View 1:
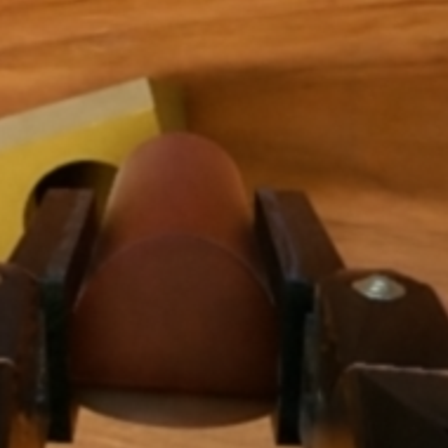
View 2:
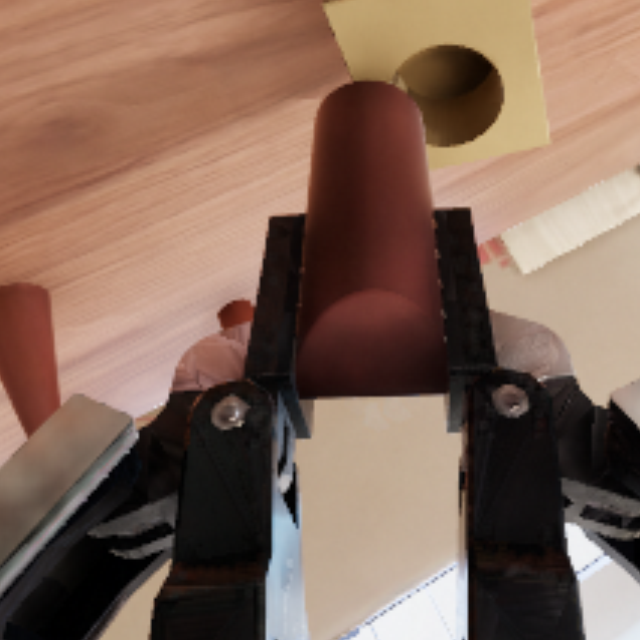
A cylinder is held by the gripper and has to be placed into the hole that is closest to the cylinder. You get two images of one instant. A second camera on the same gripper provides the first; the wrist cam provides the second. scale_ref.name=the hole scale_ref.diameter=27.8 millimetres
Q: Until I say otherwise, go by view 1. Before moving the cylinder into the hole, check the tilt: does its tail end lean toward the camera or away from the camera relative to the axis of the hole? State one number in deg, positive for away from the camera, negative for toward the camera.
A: -1
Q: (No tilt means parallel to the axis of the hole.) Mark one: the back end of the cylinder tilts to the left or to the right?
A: left
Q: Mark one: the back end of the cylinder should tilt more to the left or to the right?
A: right
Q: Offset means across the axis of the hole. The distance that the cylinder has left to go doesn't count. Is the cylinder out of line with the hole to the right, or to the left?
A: right
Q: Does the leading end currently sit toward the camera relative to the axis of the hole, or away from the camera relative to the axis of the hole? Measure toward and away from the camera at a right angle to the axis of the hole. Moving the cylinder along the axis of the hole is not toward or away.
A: toward
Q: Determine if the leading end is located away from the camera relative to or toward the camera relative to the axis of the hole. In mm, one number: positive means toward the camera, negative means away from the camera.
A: 5.5
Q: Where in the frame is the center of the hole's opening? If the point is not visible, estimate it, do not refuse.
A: x=88, y=223
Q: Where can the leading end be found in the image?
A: x=178, y=195
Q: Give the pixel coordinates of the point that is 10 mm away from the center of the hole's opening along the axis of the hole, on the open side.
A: x=86, y=240
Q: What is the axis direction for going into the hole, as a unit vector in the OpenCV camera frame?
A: [-0.04, -0.36, 0.93]
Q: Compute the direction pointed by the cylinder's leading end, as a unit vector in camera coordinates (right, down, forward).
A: [0.05, -0.35, 0.94]
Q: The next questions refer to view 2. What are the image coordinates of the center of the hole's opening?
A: x=445, y=99
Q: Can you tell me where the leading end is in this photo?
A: x=369, y=128
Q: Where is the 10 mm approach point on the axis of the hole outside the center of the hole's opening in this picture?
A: x=446, y=122
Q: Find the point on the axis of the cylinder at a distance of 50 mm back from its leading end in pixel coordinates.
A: x=371, y=279
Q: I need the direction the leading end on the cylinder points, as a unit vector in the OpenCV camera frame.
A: [-0.04, -0.73, 0.68]
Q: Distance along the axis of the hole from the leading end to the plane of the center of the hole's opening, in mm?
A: 2.1 mm
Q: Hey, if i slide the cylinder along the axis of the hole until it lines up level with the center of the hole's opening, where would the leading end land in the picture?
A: x=369, y=123
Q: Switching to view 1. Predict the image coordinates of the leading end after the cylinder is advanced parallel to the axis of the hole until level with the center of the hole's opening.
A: x=177, y=193
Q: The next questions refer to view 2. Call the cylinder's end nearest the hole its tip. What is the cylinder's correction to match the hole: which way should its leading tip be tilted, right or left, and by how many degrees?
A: Right, 5 degrees
